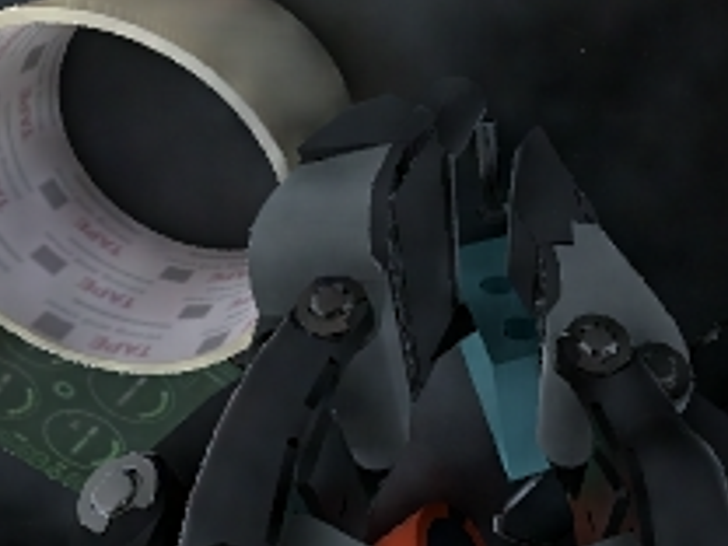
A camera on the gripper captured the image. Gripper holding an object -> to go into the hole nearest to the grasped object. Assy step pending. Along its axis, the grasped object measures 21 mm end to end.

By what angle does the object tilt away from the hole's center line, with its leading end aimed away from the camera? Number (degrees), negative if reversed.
-4
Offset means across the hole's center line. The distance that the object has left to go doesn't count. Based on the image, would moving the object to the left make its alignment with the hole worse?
Yes
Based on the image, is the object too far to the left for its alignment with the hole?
Yes
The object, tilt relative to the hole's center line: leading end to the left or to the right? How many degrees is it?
left, 1°
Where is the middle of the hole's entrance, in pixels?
[520, 328]
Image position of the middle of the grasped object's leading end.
[495, 216]
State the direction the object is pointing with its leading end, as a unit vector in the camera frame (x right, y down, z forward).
[0.11, 0.93, 0.34]
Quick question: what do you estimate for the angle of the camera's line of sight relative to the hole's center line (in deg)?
52°
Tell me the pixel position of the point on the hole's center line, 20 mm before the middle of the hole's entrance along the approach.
[510, 254]
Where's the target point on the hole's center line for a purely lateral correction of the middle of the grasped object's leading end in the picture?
[506, 216]
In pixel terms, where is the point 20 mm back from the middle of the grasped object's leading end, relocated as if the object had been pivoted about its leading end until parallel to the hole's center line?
[483, 128]
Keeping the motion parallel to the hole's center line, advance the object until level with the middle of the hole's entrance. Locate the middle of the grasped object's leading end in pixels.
[509, 327]
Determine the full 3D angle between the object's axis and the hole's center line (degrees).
5°
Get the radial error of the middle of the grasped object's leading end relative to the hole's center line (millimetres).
2 mm
